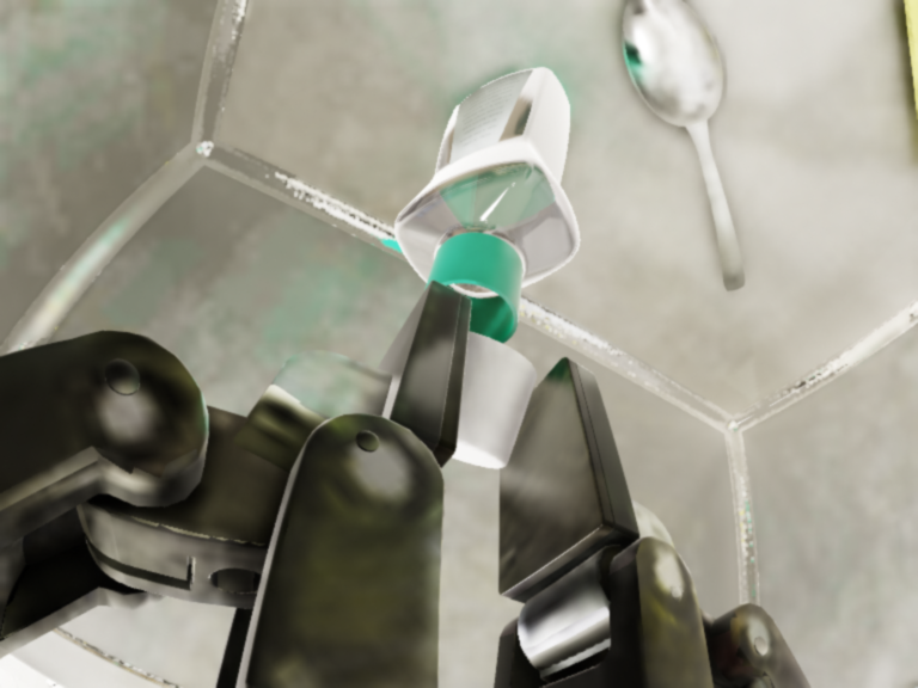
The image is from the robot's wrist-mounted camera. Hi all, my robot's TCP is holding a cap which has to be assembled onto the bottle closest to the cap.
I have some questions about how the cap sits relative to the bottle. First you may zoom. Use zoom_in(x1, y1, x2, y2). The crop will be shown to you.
zoom_in(400, 220, 600, 420)
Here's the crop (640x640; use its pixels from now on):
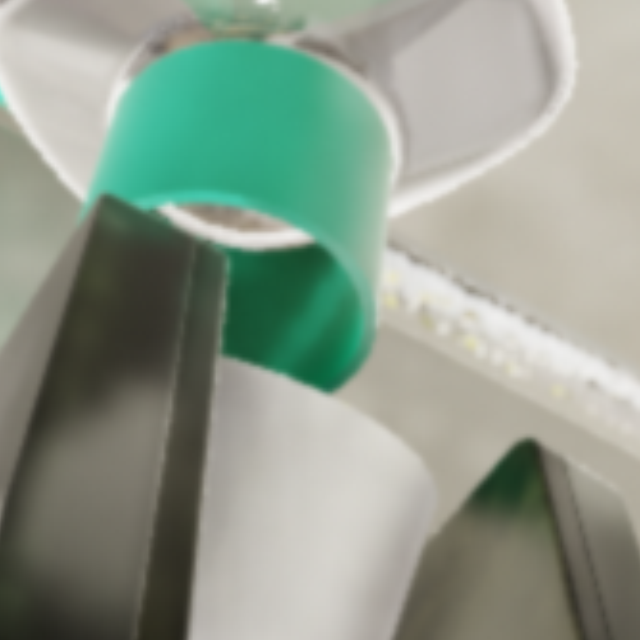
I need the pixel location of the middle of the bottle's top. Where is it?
(217, 311)
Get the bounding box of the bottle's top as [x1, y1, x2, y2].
[60, 193, 376, 414]
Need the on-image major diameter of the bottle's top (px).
320
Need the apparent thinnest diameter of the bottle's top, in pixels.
217
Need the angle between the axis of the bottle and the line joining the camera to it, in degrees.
47
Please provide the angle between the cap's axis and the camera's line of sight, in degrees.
70
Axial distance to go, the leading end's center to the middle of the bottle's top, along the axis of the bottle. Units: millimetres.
9.5 mm
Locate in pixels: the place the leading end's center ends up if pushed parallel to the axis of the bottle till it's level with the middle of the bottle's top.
(268, 326)
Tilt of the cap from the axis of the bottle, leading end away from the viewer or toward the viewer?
Toward
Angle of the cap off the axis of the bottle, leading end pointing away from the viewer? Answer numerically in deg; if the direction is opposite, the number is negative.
-19
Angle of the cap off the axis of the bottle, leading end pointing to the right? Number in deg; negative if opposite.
+9
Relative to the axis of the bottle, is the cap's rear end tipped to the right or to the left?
Left
